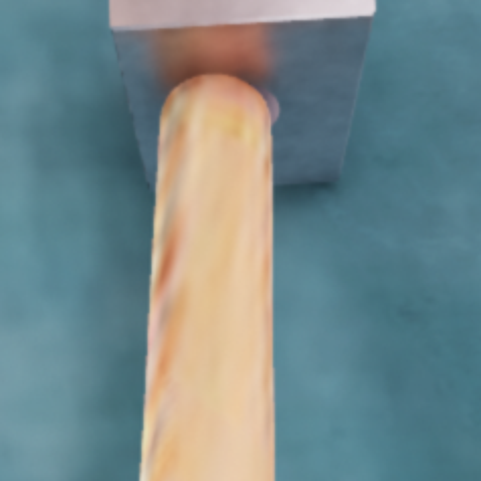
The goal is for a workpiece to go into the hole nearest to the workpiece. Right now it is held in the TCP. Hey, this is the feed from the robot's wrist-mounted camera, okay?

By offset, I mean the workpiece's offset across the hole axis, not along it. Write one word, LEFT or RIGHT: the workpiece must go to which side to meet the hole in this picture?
RIGHT
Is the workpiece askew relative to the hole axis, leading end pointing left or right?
Right
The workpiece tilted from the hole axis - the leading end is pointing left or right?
Right
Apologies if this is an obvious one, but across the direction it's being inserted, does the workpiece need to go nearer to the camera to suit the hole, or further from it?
further
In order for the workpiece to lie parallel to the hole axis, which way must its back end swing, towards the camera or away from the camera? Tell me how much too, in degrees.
20.0° away
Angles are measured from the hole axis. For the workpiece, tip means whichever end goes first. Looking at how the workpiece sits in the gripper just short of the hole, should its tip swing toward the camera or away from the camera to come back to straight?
Its tip should swing 20.0° toward the camera.
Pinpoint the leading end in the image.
[215, 118]
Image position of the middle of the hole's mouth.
[222, 113]
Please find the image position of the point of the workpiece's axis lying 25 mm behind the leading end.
[214, 199]
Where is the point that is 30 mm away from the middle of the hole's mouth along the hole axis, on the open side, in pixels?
[229, 233]
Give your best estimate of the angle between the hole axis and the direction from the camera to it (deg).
60.9
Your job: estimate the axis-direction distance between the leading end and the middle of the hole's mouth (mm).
4.3
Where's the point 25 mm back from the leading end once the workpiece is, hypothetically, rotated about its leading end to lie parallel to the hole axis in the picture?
[221, 221]
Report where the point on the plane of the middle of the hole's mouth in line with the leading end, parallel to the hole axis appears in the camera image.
[214, 101]
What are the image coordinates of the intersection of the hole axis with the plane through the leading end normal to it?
[223, 130]
